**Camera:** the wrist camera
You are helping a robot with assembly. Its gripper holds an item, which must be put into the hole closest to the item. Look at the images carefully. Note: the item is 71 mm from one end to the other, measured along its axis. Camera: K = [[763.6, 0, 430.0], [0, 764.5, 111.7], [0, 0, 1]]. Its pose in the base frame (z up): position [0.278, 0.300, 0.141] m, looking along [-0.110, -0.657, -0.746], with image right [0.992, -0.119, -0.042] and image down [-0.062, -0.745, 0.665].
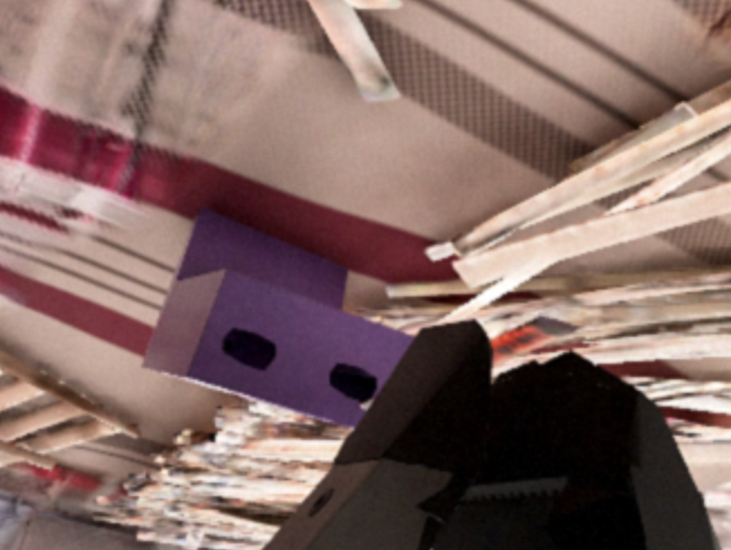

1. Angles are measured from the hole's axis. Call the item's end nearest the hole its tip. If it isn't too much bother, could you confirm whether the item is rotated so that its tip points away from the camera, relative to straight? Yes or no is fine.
Yes
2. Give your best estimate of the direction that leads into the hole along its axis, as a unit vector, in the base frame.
[-0.59, -0.67, -0.45]
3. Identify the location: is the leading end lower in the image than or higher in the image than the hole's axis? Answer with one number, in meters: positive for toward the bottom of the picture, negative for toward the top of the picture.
0.005
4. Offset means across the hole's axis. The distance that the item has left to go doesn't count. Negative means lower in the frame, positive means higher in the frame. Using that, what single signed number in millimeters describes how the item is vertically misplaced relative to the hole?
-5 mm
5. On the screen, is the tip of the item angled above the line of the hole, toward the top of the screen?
No
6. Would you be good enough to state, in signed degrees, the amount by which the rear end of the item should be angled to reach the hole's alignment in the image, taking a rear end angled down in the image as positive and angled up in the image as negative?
+13°
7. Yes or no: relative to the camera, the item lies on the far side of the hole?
Yes
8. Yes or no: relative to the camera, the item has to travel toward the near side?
Yes
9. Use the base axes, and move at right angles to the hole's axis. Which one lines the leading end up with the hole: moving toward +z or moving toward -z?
-z
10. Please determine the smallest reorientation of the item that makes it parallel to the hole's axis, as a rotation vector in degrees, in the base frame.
[12, -6, -7]
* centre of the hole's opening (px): (353,382)
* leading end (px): (374,410)
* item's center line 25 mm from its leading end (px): (422,387)
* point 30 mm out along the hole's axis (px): (419,391)
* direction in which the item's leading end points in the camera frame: [-0.42, 0.48, 0.77]
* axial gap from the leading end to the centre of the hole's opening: 0.001 m
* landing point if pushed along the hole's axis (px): (372,409)
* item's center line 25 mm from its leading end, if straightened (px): (430,422)
